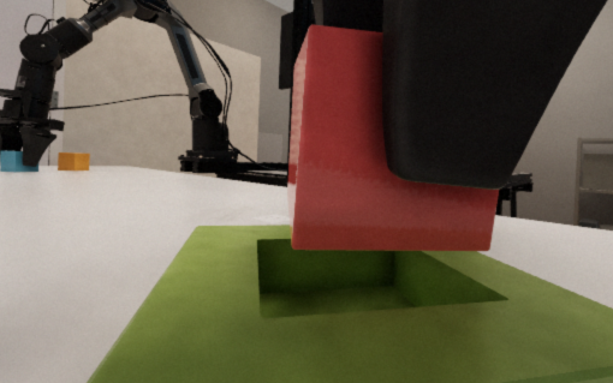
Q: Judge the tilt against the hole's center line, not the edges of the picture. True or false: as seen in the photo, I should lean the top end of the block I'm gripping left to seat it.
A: True
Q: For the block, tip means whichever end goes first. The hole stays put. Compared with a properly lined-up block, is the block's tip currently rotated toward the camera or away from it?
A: The tip is rotated 7° away from the camera.
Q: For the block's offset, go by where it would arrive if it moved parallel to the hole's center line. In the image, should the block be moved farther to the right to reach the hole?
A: No
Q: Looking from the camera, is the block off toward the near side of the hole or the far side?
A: Far side
